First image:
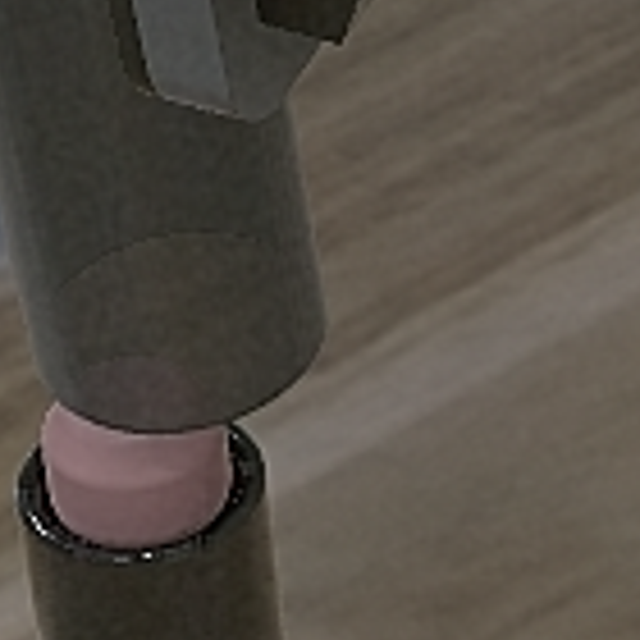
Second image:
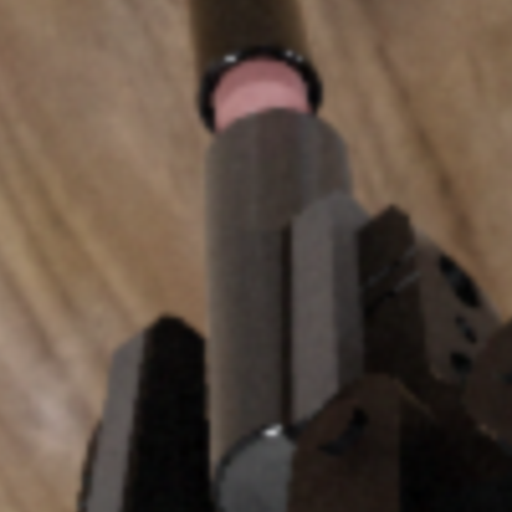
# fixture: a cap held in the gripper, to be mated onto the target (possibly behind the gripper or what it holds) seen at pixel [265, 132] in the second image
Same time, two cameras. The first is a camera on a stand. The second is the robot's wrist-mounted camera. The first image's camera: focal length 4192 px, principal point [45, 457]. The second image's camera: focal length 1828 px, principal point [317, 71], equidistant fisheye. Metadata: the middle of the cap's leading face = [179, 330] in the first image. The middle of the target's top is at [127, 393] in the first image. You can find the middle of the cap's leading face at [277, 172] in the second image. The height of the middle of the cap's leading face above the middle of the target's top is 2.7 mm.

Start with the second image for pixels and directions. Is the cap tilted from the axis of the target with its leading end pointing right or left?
Right

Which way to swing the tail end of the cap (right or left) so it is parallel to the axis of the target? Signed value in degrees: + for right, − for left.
+3

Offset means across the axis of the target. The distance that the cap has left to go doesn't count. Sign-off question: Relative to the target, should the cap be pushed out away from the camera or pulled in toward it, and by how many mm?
In toward the camera, 4.2 mm

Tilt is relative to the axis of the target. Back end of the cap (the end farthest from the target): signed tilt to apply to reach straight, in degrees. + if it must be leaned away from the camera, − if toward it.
5°

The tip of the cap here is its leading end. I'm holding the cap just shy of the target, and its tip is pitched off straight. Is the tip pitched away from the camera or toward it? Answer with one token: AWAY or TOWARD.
AWAY

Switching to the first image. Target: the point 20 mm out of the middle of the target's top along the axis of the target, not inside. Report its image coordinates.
[92, 131]

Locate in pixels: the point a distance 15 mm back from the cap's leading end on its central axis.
[142, 148]

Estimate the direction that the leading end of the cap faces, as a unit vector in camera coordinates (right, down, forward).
[0.17, 0.70, 0.69]

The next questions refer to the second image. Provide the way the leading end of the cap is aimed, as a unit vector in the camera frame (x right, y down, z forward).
[-0.06, -0.51, 0.86]

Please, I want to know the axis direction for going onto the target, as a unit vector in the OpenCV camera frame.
[-0.13, -0.57, 0.81]

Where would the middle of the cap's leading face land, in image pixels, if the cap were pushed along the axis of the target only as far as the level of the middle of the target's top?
[275, 158]

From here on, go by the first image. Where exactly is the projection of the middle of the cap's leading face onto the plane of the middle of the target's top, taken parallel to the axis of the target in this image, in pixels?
[183, 364]
